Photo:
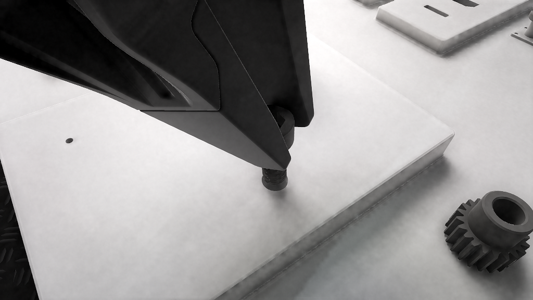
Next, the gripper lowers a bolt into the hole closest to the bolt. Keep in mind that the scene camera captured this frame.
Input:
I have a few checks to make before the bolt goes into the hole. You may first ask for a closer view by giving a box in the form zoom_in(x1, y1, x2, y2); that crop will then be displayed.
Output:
zoom_in(230, 130, 330, 230)
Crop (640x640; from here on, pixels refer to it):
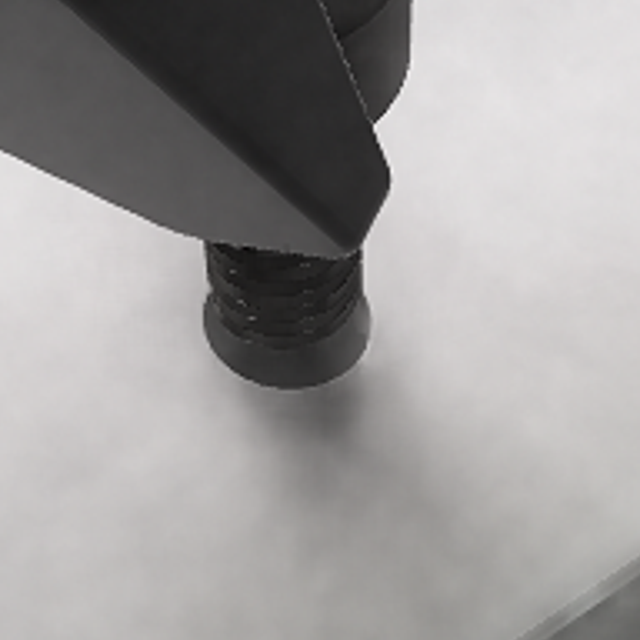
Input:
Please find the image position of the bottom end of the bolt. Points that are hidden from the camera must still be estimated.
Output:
[285, 286]
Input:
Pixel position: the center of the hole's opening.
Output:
[287, 317]
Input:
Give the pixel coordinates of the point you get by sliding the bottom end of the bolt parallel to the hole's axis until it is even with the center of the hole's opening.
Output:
[283, 318]
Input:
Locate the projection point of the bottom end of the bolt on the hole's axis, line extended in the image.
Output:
[290, 286]
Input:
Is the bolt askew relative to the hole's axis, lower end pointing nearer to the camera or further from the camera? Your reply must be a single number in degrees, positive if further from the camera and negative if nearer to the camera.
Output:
+6
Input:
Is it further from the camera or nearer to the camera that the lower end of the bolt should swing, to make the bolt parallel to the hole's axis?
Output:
nearer
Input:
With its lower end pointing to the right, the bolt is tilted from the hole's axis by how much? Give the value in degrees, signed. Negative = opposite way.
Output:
+4
